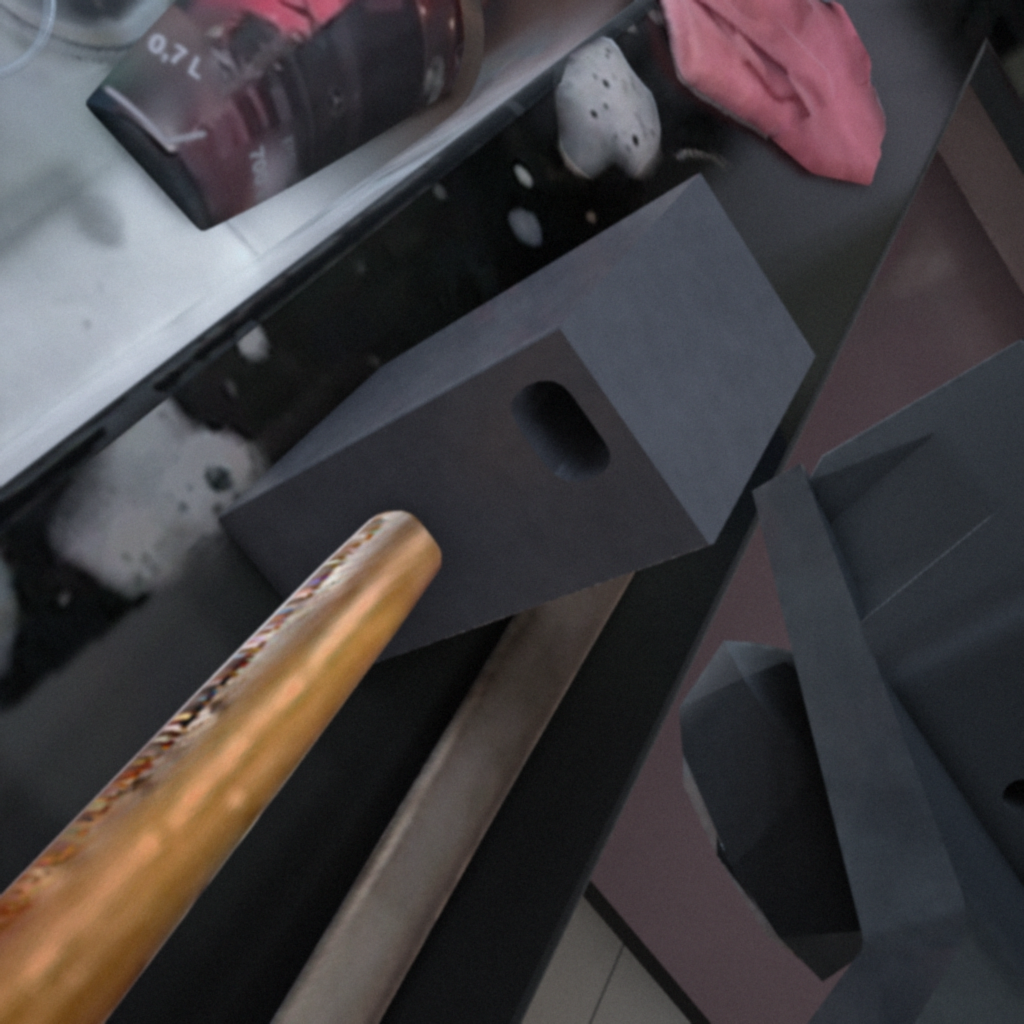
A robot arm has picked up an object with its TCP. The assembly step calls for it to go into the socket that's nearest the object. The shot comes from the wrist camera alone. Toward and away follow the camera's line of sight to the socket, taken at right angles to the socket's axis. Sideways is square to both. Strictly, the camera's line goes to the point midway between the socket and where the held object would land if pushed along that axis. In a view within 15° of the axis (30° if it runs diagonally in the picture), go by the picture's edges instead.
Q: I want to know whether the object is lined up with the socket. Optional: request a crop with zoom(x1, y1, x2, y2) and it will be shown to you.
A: zoom(180, 250, 750, 820)
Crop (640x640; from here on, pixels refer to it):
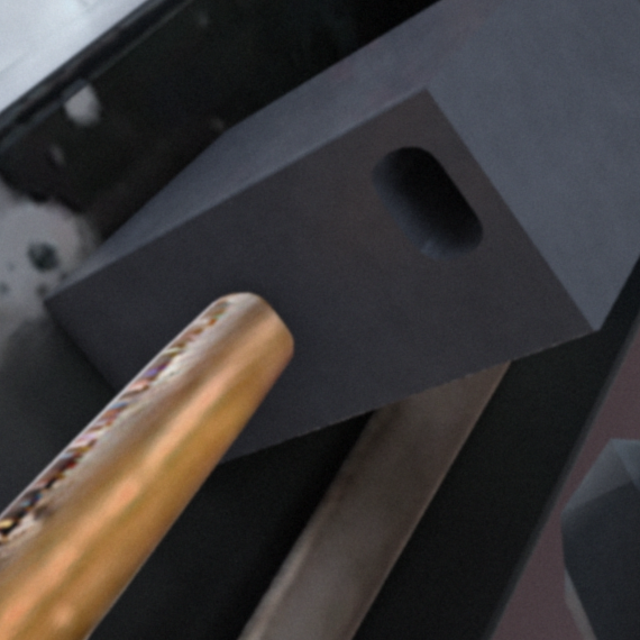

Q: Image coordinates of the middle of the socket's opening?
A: x=426, y=205

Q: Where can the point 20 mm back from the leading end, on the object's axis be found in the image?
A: x=167, y=429

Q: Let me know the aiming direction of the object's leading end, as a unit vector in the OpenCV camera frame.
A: [0.44, -0.57, 0.70]

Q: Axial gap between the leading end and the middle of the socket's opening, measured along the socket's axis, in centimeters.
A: 0.95 cm

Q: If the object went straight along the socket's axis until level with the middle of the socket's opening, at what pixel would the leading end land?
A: x=295, y=280

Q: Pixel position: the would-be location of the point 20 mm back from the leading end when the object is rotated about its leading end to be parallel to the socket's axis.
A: x=168, y=427

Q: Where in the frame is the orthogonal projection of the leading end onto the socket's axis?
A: x=390, y=249

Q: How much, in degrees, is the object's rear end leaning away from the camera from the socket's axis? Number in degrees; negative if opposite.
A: +1

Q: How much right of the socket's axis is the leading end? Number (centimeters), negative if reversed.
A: -0.62

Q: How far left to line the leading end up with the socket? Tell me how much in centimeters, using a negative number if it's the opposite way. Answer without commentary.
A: -0.62

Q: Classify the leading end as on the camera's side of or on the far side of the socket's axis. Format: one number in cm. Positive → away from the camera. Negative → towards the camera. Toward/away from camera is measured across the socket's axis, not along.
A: +2.29

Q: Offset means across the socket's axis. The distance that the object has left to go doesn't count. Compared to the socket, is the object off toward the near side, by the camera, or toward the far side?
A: Toward the far side, 22.9 mm.
